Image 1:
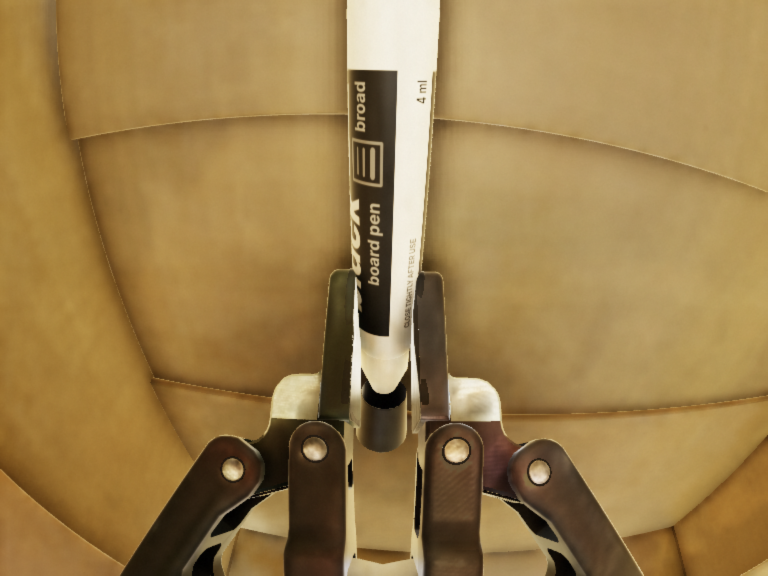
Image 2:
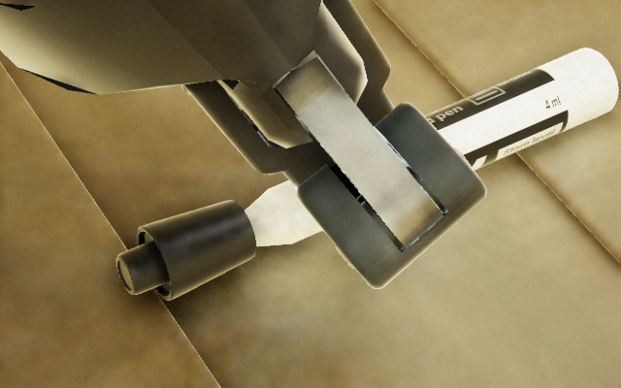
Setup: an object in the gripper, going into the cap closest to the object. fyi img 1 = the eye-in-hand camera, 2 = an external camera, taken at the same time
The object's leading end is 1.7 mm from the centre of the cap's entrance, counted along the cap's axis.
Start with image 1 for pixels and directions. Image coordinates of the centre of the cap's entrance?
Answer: (383,392)
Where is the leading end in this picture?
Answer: (383,384)
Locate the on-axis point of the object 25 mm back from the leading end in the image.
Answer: (385,325)
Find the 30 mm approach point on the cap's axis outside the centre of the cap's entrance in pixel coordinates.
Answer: (388,320)
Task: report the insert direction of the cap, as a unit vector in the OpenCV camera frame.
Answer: [-0.04, 0.83, 0.56]
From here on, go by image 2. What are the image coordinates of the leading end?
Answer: (245,231)
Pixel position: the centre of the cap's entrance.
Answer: (239,229)
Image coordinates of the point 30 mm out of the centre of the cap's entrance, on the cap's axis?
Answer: (346,186)
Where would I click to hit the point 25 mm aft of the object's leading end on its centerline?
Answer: (332,193)
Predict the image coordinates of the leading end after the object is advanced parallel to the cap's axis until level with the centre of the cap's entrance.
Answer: (239,234)
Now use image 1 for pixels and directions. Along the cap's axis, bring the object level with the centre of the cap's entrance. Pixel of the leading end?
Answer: (383,388)
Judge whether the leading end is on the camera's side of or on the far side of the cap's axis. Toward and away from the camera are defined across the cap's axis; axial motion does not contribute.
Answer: far side
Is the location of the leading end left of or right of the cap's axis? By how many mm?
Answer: 0.2 mm left
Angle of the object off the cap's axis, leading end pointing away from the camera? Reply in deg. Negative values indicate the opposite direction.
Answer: 0
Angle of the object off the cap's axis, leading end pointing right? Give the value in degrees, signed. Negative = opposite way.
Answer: +1
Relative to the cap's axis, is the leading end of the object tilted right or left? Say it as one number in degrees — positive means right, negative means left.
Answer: +1
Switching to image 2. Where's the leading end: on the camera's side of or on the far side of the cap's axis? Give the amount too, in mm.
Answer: 1.6 mm to the far side
